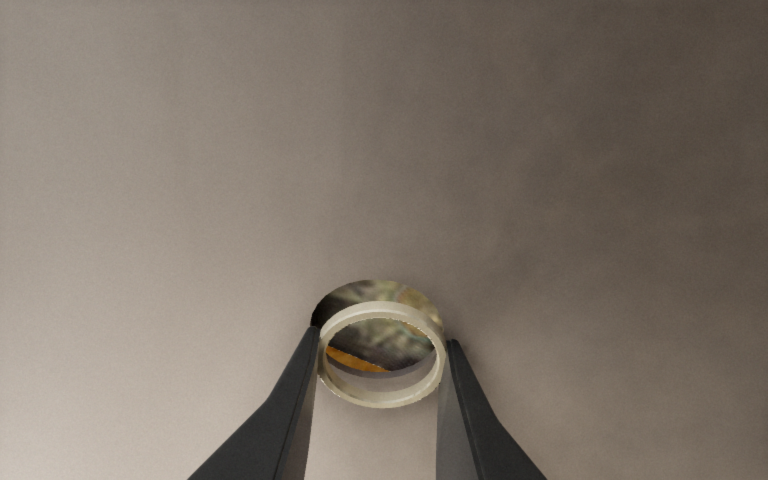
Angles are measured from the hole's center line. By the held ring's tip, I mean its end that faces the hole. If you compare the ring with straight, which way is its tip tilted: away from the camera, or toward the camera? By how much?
Away from the camera, 1.7 degrees
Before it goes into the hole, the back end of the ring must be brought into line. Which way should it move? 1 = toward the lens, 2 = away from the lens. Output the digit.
2
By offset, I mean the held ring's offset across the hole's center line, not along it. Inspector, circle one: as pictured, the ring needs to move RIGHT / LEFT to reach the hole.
Left
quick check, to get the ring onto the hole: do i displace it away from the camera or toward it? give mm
toward the camera, 4.6 mm
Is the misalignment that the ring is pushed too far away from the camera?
Yes
